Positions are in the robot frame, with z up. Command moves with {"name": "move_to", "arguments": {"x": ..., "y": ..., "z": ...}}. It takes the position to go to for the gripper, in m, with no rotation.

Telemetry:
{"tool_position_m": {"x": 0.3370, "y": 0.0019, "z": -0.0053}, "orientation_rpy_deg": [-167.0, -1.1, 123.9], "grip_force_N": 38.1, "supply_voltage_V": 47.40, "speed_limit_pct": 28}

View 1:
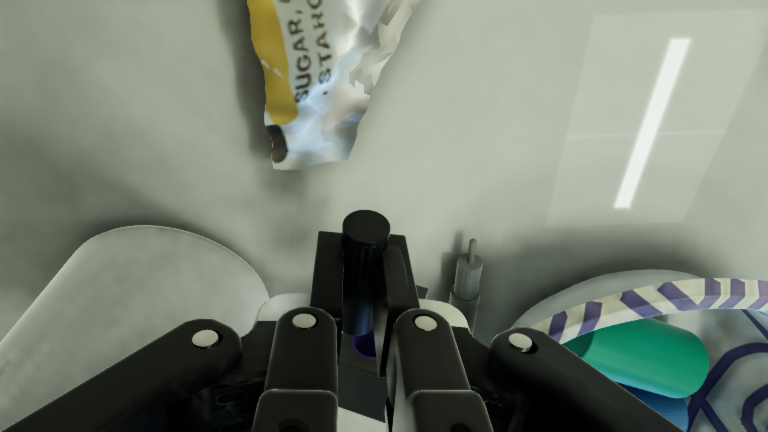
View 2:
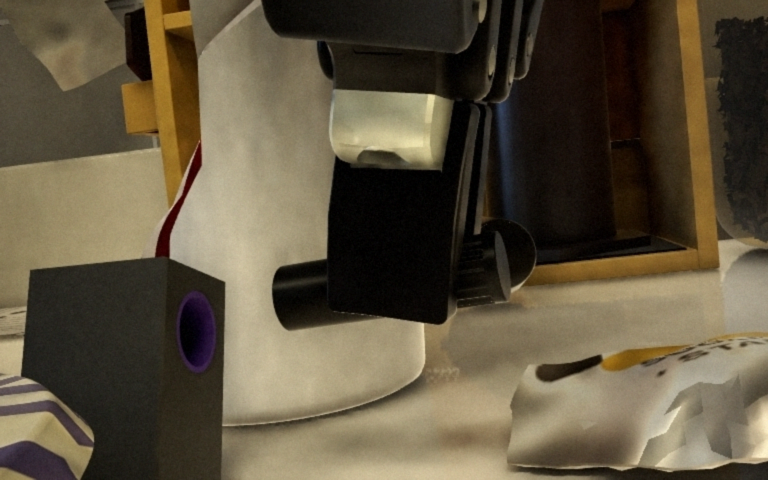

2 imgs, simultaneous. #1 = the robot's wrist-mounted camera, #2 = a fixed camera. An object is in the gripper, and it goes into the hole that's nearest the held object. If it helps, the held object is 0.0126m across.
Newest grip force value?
38.1 N
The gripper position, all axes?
{"x": 0.3370, "y": 0.0019, "z": -0.0053}
